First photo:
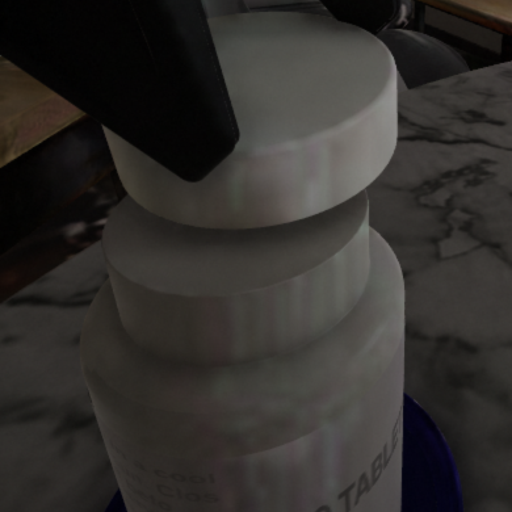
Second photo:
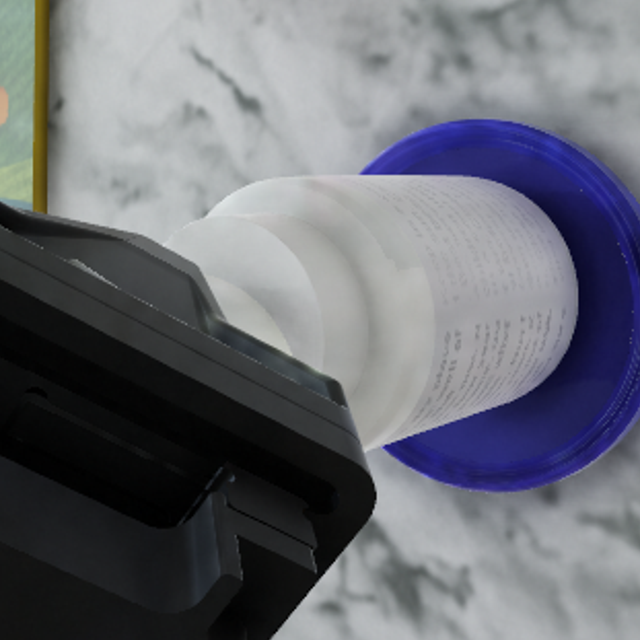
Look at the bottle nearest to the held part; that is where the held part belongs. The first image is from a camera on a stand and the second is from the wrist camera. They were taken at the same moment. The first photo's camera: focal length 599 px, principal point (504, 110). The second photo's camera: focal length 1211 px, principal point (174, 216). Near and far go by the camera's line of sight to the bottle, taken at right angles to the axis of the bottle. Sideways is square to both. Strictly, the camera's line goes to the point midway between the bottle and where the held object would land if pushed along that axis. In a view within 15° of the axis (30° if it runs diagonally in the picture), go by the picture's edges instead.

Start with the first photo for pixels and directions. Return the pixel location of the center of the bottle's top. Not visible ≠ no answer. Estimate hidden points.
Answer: (243, 208)
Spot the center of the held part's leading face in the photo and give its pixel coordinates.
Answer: (267, 139)
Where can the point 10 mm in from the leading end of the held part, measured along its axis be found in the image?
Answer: (258, 93)
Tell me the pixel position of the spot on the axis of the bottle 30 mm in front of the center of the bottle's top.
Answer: (220, 38)
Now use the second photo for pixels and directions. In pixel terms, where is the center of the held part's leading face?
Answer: (187, 408)
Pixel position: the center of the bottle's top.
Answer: (225, 331)
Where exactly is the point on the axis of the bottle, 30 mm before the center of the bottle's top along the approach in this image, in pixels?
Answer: (108, 351)
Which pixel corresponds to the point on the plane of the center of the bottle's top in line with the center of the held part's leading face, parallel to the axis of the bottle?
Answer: (206, 403)
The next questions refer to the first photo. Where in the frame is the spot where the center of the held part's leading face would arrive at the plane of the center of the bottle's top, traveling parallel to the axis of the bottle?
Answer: (269, 164)
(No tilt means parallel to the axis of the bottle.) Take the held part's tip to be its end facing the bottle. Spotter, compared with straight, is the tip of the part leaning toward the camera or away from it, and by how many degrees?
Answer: Away from the camera, 6°
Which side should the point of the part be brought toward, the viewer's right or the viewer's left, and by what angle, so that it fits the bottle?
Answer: The viewer's left, 3°
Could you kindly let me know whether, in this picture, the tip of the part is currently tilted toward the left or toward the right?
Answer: The tip is tilted toward the right.
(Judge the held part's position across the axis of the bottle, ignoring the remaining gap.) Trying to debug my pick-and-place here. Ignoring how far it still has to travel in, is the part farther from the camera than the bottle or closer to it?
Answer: Farther
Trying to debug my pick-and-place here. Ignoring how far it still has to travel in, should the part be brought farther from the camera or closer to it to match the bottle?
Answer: Closer
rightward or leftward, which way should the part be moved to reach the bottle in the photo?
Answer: leftward
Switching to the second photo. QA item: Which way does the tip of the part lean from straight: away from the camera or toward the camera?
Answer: The tip leans 5° away from the camera.
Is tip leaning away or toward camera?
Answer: away
